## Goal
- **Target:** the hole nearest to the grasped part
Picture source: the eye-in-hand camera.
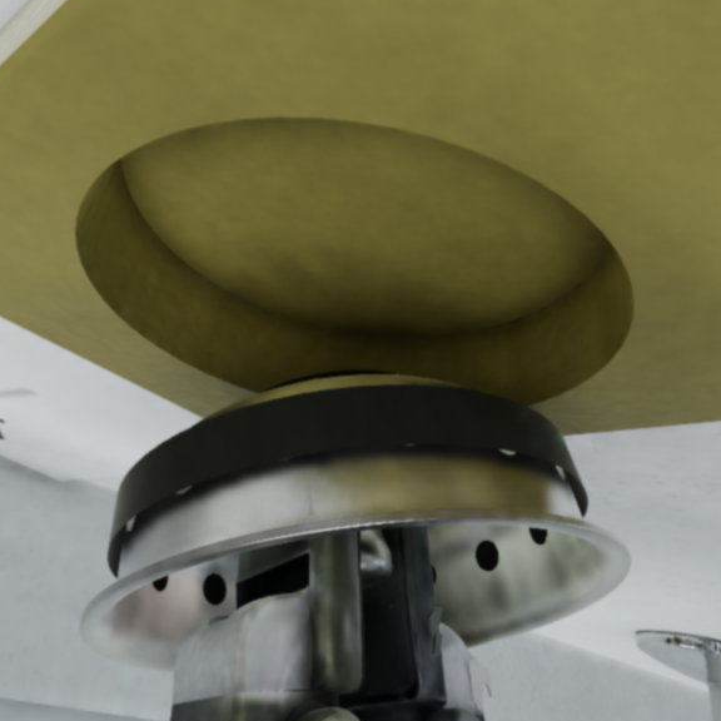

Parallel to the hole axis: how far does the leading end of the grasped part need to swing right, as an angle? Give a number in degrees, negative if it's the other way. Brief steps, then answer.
Leading end at (337, 431)
10 mm back along its center line: (343, 483)
If it were straight, that would be at (328, 485)
The difference has a component of 14.6 px right
At about 5.69 px/mm, that's 14.6 / 5.69 = 2.6 mm
Its tail end leans asin(2.6 / 10) = 15° that way, so its leading end points left
So: 15
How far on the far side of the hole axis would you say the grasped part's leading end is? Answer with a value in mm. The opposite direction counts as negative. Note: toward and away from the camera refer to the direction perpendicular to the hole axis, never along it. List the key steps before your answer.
Leading end at (337, 431), hole at (342, 316)
Gap along the axis ≈ 7.6 mm
Pushed straight in, it lands at (343, 393)
Its miss has a component of 74.4 px to the far side
Scale that way ≈ 2.49 px/mm
Offset = 74.4 / 2.49 = 29.9 mm
So: 29.9
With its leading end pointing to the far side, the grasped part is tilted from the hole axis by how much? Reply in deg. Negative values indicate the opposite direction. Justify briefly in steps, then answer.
If it were straight, the grasped part would be seen about 71° from end-on
It's seen about 63° from end-on
Its tail end leans 71 - 63 = 8° to the near side, so its leading end points to the far side
So: 8
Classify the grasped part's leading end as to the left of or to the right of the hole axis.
Right
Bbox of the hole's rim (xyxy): [75, 117, 633, 419]
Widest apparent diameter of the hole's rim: 562 px
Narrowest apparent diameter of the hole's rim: 290 px
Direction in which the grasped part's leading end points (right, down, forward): [-0.10, -0.75, 0.65]
